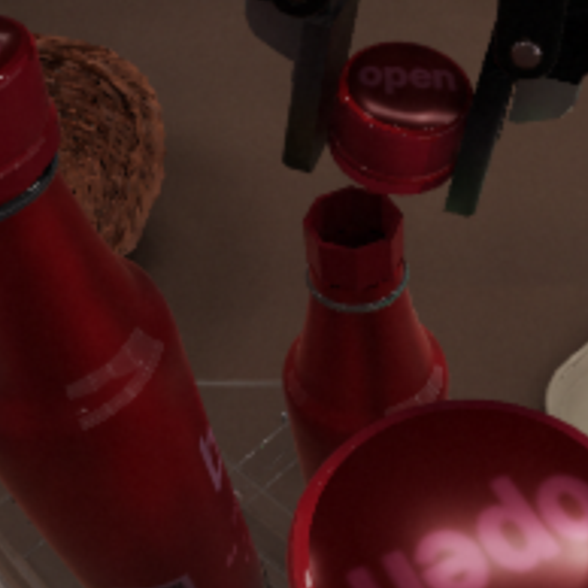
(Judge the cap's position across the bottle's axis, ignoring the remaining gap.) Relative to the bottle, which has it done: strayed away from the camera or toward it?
toward
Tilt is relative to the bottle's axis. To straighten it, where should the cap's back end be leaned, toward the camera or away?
It should be leaned away from the camera.
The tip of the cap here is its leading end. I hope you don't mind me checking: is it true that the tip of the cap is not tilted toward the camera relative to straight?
Yes
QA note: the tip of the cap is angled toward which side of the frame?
Left
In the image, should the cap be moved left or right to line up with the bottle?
Left
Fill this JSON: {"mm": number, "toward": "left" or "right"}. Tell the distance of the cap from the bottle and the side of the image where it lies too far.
{"mm": 10, "toward": "right"}
